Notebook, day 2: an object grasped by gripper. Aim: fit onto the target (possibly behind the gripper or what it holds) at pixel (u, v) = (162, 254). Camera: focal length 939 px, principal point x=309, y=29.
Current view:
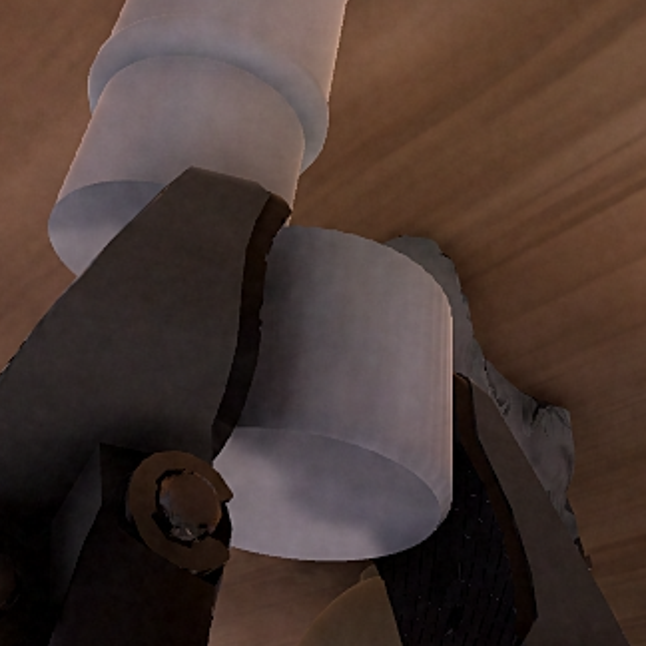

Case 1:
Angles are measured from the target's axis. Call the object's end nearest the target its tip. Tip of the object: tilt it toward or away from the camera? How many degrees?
Toward, 1.9°
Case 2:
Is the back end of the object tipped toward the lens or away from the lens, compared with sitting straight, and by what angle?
Toward the lens, 1.9°
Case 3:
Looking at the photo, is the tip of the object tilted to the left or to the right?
To the left.
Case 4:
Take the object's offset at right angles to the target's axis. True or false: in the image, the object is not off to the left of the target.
True
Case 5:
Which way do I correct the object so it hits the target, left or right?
left
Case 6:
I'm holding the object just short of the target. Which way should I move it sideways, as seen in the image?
Left.
